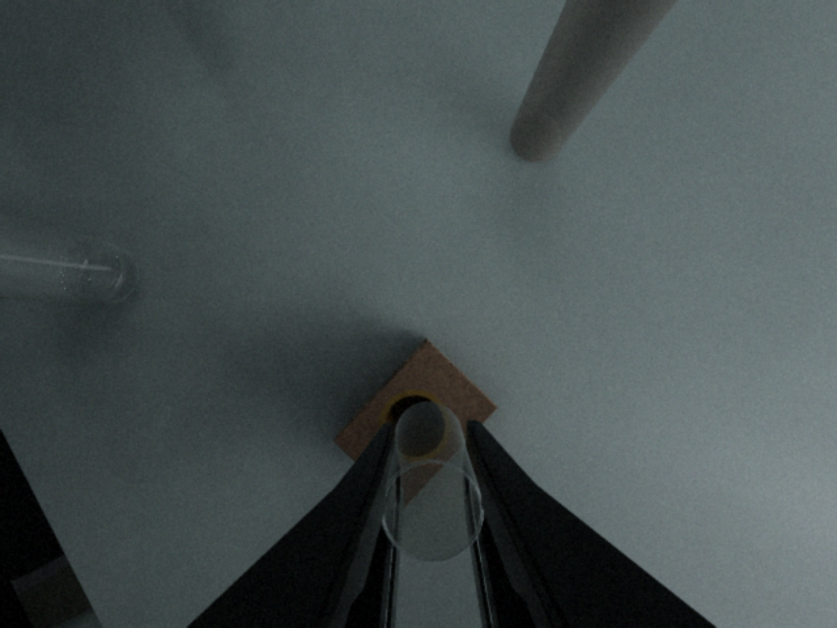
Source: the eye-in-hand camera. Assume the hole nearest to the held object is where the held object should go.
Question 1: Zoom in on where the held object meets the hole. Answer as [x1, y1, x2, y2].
[310, 350, 500, 540]
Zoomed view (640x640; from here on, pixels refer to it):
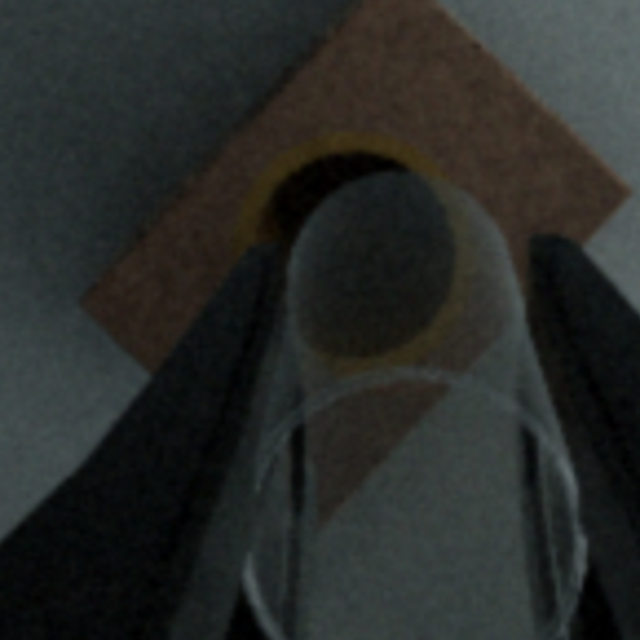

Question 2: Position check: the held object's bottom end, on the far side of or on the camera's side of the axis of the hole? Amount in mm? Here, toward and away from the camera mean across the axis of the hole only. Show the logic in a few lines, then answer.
Leading end at (400, 282), hole at (353, 254)
Gap along the axis ≈ 14.5 mm
Pushed straight in, it lands at (397, 239)
Its miss has a component of 15.9 px towards the camera
Scale that way ≈ 8.43 px/mm
Offset = 15.9 / 8.43 = 1.9 mm
Answer: camera's side, 1.9 mm

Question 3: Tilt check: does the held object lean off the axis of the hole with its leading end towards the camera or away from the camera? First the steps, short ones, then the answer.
If it were straight, the held object would be seen about 20° from end-on
It's seen about 23° from end-on
Its tail end leans 23 - 20 = 3° away from the camera, so its leading end points towards the camera
Answer: towards
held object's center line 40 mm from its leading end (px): (411, 539)
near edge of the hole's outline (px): (354, 151)
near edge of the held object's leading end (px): (400, 170)
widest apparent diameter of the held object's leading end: 225 px
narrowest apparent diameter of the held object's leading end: 221 px
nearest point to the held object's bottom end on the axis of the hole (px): (350, 300)
